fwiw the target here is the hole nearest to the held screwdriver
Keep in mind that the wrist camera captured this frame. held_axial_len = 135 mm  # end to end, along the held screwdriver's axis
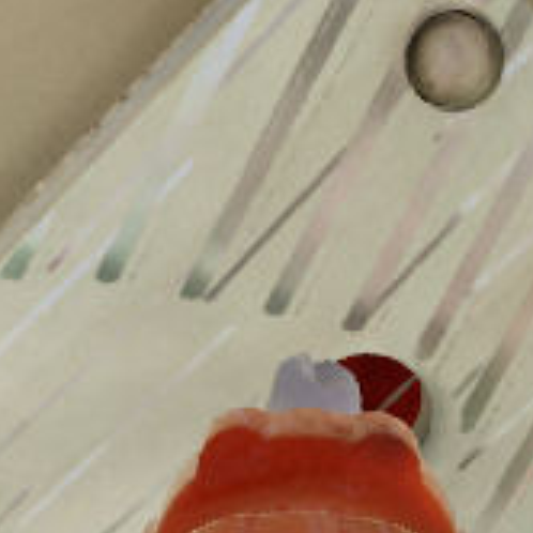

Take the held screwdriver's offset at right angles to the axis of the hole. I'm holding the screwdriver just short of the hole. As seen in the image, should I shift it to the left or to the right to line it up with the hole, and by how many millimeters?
To the right, 6.8 mm
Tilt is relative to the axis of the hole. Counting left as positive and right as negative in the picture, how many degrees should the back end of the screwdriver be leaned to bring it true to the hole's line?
-3°
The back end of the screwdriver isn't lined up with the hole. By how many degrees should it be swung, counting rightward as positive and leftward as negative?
+3°
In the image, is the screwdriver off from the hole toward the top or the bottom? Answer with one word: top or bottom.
top
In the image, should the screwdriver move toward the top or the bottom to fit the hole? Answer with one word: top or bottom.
bottom
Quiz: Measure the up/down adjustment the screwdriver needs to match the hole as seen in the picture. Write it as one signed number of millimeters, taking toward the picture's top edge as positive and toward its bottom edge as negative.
-8.0 mm
